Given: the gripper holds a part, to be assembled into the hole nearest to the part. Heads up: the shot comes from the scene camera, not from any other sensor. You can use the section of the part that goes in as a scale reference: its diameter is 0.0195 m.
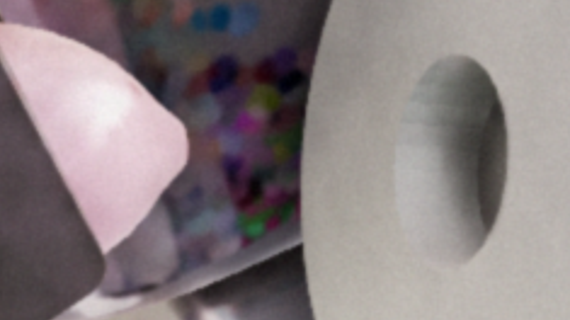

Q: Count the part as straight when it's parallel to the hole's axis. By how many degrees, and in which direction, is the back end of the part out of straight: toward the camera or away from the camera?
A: 3°, away from the camera

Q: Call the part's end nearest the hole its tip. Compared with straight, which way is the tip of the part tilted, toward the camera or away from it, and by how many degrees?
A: Toward the camera, 3°

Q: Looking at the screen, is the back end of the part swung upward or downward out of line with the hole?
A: downward

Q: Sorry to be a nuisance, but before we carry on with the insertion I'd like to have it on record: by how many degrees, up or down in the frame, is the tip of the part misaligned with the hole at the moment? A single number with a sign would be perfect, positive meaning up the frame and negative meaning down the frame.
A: +7°
